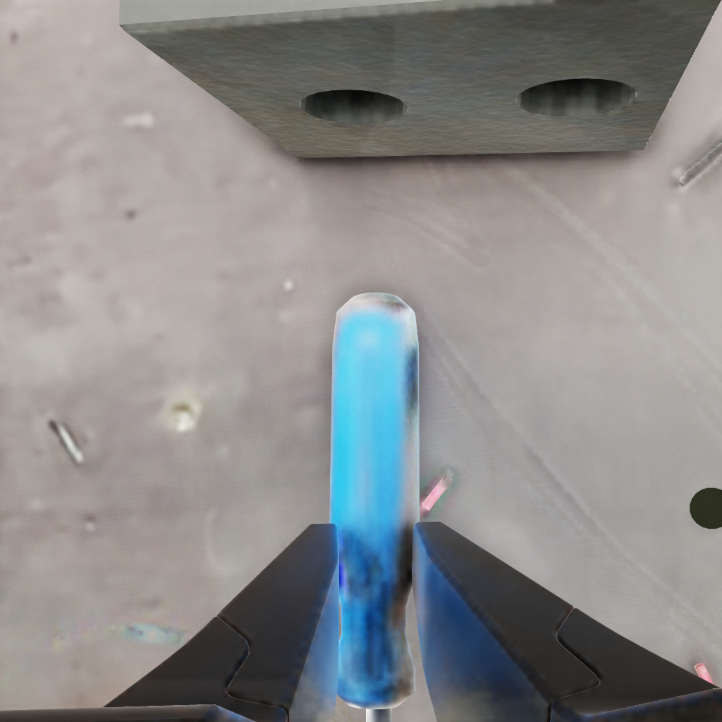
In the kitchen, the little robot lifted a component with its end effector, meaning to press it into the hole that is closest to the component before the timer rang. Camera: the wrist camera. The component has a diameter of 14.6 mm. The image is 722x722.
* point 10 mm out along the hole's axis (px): [351, 167]
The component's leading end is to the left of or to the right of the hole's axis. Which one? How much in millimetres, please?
5.0 mm right
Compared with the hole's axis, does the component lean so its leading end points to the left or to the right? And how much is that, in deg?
1° left
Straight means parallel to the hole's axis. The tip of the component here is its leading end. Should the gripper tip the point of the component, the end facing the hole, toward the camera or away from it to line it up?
Toward the camera
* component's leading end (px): [375, 298]
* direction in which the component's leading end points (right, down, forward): [0.01, -0.97, 0.26]
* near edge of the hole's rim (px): [353, 89]
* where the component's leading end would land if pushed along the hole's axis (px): [382, 111]
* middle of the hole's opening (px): [354, 107]
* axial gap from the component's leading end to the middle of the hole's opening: 31.9 mm
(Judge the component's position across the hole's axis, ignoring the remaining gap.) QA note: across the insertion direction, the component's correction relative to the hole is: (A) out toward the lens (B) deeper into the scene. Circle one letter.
A
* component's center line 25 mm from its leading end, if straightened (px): [370, 441]
